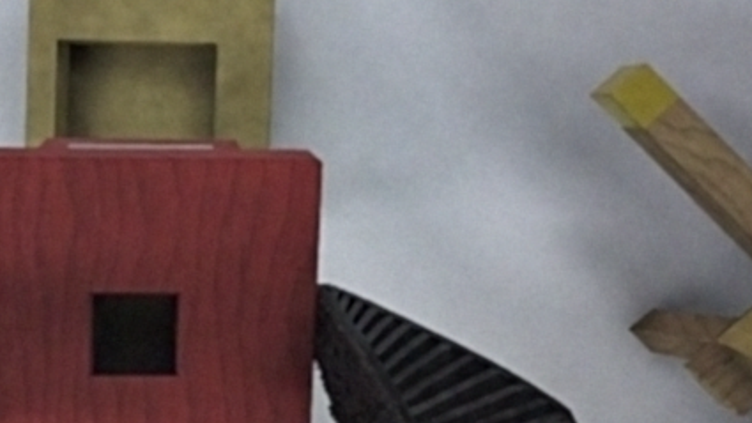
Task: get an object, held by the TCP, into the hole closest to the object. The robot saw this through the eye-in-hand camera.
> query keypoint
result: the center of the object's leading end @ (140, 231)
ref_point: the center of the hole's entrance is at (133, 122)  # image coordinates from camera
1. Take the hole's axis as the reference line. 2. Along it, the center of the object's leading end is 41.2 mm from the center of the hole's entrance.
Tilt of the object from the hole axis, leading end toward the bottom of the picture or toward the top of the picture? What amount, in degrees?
7 degrees up

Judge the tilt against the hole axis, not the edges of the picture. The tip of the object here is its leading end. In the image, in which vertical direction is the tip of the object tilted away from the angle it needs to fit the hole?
Up

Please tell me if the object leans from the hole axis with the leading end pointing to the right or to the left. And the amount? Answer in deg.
7 degrees left

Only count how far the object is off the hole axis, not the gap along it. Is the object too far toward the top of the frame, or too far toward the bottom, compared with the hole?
Too far toward the bottom

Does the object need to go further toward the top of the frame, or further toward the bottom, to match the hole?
Further toward the top

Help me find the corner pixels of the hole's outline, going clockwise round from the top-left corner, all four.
(56, 38), (217, 42), (211, 206), (52, 199)

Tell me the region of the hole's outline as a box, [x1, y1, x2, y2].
[52, 38, 217, 206]

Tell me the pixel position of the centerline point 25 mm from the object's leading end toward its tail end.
(138, 261)

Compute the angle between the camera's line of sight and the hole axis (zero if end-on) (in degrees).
9

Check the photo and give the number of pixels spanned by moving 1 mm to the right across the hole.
2.9

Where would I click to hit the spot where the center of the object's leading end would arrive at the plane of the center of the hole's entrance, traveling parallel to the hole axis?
(158, 209)
